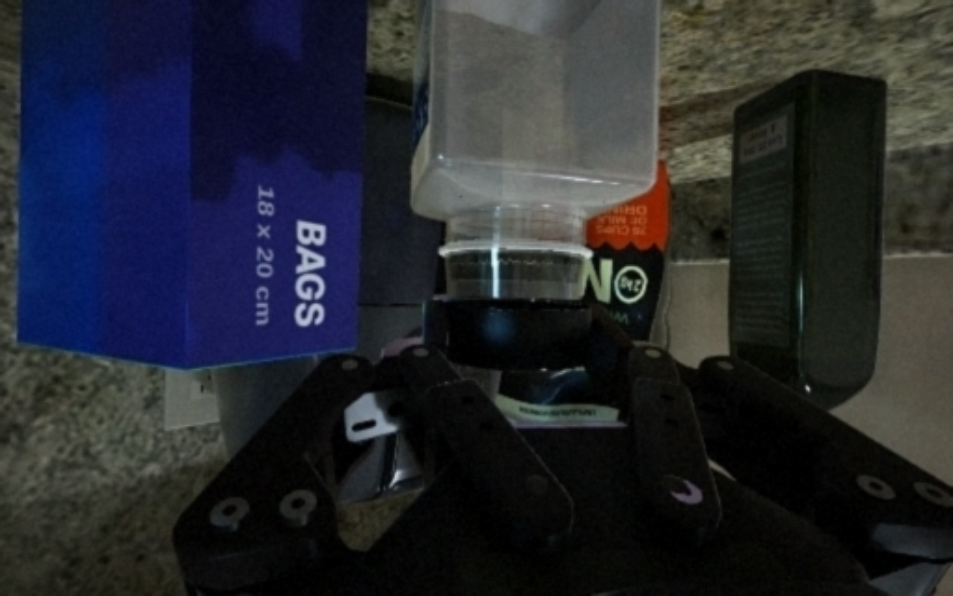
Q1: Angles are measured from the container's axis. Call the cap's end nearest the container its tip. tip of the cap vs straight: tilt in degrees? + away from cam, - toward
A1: -3°
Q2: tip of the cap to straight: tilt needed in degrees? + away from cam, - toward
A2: +3°
